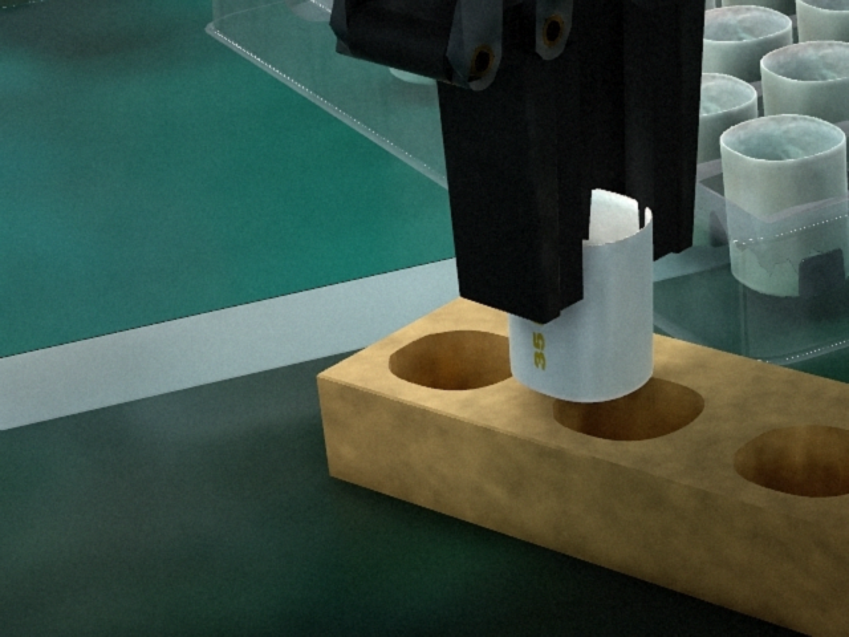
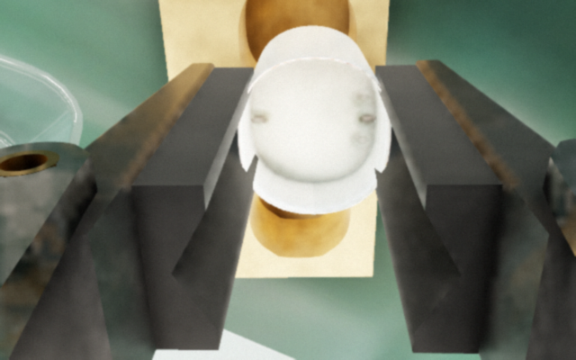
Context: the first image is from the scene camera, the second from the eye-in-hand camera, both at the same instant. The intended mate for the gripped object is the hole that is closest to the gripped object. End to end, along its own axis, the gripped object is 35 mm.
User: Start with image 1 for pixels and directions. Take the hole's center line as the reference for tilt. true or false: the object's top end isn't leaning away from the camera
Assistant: true
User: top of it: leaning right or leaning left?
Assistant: right
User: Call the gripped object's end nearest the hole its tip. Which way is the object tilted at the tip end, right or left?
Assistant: Left
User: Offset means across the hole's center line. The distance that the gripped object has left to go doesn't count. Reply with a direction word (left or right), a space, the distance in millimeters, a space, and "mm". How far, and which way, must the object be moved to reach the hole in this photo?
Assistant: right 8.9 mm
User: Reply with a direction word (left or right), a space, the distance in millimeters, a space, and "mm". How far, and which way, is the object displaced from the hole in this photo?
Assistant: left 8.9 mm
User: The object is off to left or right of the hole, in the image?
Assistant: Left
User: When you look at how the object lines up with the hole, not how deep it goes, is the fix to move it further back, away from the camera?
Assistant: No
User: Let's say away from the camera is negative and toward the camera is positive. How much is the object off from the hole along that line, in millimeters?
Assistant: -3.6 mm
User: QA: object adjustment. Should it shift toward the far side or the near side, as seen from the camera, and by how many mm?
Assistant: Near side, 3.6 mm
